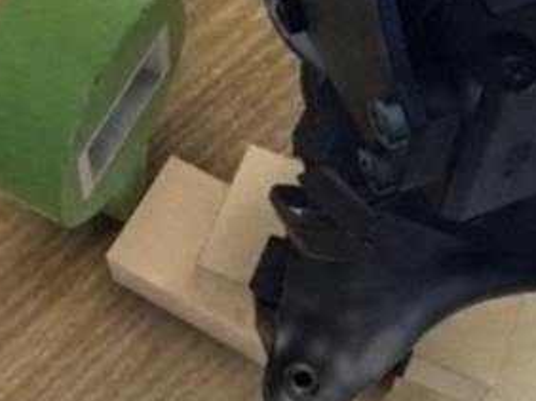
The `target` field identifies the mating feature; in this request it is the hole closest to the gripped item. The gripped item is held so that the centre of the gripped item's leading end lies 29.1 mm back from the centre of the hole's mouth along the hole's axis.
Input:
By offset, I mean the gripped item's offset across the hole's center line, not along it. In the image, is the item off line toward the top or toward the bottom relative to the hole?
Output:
Toward the bottom
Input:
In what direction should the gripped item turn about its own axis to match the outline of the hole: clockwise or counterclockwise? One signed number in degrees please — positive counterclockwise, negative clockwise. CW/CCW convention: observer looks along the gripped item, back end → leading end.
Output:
-2
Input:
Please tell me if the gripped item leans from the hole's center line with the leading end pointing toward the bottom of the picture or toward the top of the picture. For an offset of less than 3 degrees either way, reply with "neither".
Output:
Down
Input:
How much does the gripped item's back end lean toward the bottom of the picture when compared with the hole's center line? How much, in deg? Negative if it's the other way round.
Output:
-5
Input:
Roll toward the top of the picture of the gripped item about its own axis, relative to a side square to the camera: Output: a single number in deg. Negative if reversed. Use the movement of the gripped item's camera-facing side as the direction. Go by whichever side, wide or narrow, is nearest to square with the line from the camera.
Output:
21
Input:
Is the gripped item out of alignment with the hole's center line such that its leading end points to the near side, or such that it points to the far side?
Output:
Near side
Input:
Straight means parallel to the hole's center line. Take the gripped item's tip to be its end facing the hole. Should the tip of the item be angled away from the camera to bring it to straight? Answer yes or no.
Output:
yes
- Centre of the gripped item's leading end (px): (221, 216)
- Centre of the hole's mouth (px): (125, 111)
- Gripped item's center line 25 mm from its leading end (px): (337, 261)
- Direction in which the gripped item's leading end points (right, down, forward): [-0.89, -0.33, 0.32]
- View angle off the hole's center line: 74 degrees
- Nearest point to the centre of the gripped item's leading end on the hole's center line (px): (246, 168)
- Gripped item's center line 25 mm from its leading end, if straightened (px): (333, 271)
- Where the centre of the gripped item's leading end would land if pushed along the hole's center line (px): (101, 157)
